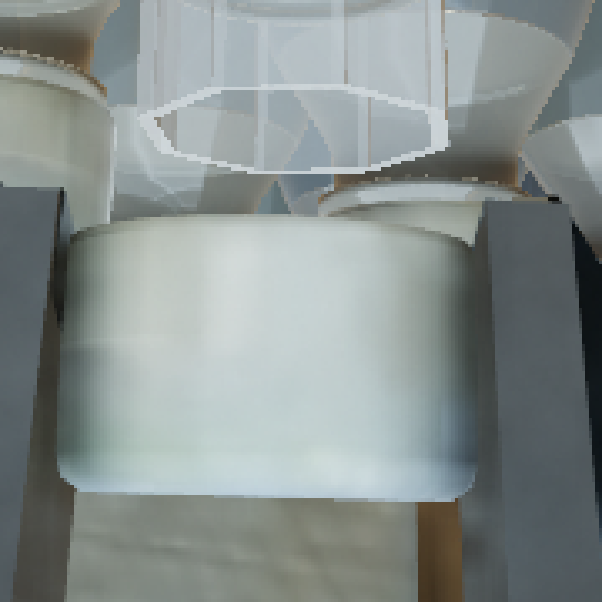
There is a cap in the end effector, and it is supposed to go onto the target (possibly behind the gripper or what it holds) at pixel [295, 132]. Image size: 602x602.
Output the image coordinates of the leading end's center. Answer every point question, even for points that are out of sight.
x=269, y=247

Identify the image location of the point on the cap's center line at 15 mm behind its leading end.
x=266, y=450

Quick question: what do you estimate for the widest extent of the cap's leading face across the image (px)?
413 px

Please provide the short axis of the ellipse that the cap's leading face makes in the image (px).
60 px

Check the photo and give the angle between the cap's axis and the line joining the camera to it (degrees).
82 degrees

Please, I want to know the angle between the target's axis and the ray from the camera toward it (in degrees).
73 degrees

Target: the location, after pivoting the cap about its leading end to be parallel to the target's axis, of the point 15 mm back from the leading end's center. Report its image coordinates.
x=266, y=449

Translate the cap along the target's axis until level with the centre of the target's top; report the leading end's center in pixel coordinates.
x=271, y=122

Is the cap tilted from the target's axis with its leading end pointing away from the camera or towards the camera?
towards

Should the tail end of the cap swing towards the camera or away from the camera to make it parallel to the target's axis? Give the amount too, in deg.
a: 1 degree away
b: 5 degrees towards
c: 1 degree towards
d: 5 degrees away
b

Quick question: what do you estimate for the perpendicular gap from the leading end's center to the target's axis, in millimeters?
3.3 mm
